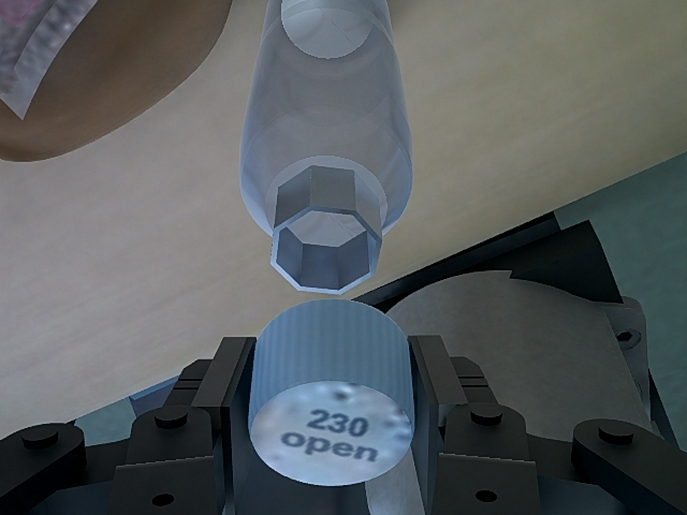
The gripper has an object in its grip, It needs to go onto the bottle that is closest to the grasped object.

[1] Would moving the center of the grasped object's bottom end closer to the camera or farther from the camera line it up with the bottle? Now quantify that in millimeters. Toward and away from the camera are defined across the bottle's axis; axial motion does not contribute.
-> 5.1 mm closer
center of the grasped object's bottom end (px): (332, 355)
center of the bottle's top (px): (325, 252)
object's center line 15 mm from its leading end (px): (331, 408)
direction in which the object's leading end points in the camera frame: [0.00, -0.60, 0.80]
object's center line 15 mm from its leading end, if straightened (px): (332, 409)
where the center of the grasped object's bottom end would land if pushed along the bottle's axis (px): (332, 268)
